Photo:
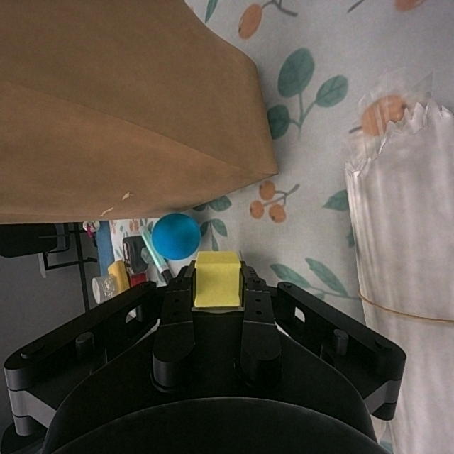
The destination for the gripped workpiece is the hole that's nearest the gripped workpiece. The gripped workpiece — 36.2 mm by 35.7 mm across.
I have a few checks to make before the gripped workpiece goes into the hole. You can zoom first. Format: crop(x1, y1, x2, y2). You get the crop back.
crop(130, 210, 270, 350)
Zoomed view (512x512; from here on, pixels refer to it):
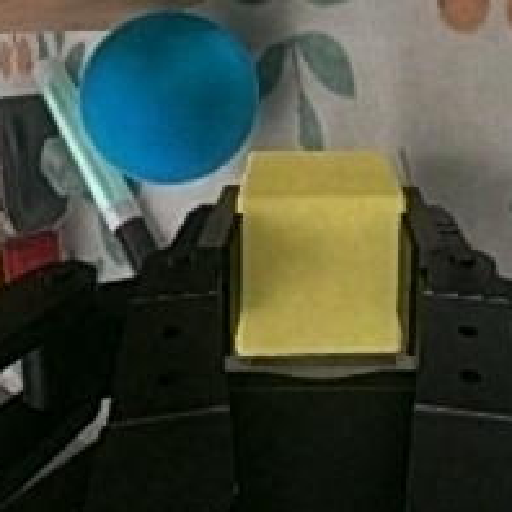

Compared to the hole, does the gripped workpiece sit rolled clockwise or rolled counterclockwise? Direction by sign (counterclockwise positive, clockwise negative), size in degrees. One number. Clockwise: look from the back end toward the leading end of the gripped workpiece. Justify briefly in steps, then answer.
Across its leading end, its midline runs from (243, 314) to (391, 311)
Matched to the hole, that would run from (243, 313) to (391, 313)
So it's rolled about 2° counterclockwise
Answer: +2

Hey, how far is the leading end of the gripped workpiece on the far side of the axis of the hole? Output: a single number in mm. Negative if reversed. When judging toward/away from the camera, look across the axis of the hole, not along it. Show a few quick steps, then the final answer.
Leading end at (318, 313), hole at (319, 324)
Gap along the axis ≈ 13.0 mm
Pushed straight in, it lands at (317, 362)
Its miss has a component of 38.1 px toward the camera
Scale that way ≈ 2.25 px/mm
Offset = 38.1 / 2.25 = 16.9 mm
Answer: -16.9

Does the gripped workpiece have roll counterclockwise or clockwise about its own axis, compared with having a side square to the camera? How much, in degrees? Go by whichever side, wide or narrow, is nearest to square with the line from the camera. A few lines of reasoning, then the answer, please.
Across its leading end, its midline runs from (243, 314) to (391, 311)
Square to the camera, that would run from (243, 313) to (391, 313)
So it's rolled about 2° counterclockwise
Answer: Counterclockwise, 2°

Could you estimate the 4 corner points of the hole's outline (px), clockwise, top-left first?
(257, 288), (383, 289), (397, 367), (239, 367)

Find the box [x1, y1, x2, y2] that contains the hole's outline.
[239, 288, 397, 367]

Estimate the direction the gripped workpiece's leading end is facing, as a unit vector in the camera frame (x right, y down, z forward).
[-0.02, 0.99, 0.14]

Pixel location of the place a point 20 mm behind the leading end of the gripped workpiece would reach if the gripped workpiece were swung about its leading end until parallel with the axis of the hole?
(319, 235)
